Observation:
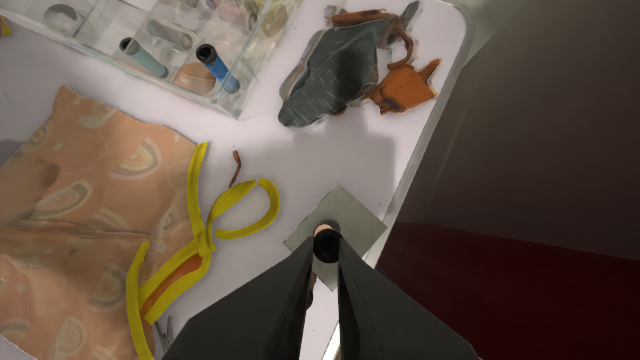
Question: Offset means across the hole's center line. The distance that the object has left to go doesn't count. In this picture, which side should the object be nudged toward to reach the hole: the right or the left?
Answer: It should be nudged toward the right.
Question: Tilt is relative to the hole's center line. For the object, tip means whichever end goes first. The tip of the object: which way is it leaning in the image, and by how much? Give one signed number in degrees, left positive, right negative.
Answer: 2°
